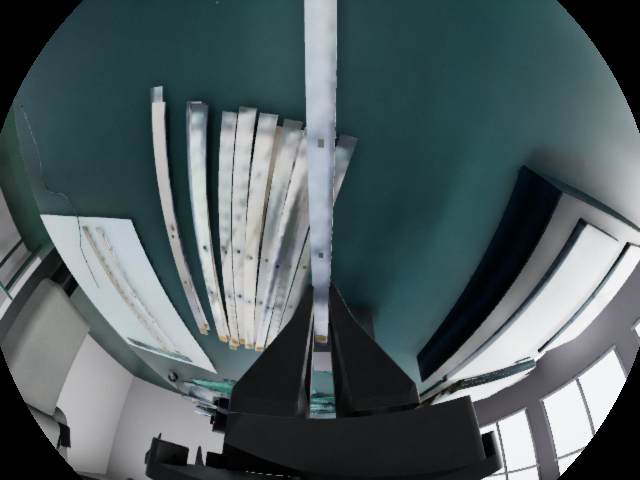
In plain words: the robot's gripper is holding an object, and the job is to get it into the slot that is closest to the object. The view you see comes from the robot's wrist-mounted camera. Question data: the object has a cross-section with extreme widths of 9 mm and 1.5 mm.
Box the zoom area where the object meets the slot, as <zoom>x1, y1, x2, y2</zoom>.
<zoom>280, 280, 380, 380</zoom>
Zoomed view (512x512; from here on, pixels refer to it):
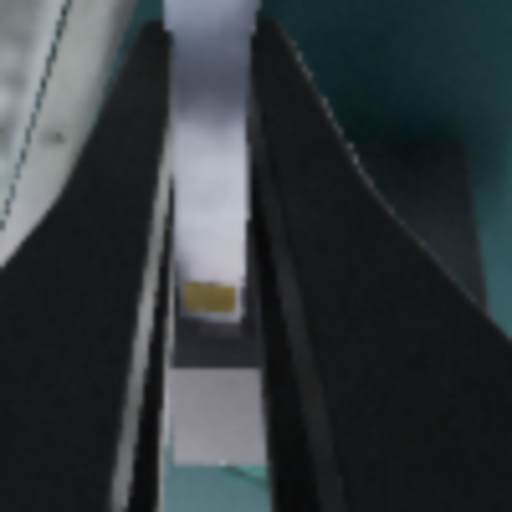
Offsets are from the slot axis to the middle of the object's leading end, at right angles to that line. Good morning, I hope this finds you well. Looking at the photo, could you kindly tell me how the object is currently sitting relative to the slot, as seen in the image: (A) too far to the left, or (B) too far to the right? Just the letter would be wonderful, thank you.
A
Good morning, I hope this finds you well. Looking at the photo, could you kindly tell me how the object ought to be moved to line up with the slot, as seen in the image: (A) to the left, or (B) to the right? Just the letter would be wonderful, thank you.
B
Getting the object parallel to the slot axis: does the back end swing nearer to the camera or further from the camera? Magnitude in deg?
further, 3°
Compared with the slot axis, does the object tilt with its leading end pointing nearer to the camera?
no
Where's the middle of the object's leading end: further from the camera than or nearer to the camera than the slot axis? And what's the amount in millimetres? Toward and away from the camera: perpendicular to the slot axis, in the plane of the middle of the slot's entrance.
further, 0.1 mm
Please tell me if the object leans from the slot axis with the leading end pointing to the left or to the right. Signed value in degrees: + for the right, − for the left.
0
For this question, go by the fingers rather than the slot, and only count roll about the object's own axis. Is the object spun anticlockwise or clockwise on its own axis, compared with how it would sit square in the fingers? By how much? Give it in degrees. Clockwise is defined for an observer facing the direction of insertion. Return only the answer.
clockwise, 7°
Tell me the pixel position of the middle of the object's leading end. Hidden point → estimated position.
(210, 316)
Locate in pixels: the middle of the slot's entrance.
(235, 328)
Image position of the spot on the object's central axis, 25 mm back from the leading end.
(210, 239)
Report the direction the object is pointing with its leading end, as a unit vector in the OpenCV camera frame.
[0.00, 0.76, 0.65]
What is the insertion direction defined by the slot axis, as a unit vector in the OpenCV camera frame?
[0.00, 0.80, 0.61]
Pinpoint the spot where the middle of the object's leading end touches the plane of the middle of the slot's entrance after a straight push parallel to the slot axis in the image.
(210, 327)
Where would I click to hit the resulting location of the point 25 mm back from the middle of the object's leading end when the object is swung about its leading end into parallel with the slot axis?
(210, 230)
